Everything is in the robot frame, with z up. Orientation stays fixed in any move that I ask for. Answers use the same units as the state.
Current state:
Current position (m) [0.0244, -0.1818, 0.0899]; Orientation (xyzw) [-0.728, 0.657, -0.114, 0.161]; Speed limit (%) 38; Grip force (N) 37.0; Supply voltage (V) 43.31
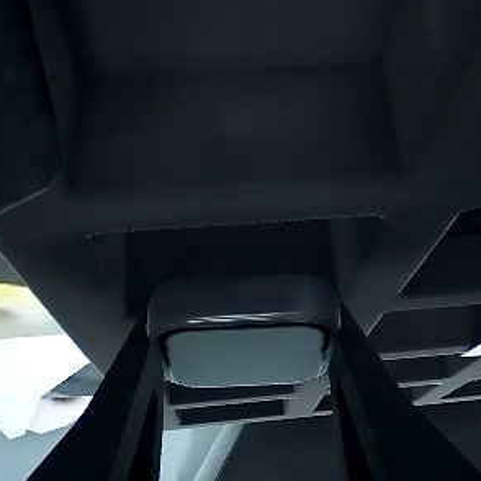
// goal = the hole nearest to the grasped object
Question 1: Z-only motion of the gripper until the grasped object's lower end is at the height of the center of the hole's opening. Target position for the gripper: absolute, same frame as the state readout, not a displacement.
[0.0244, -0.1818, 0.0775]
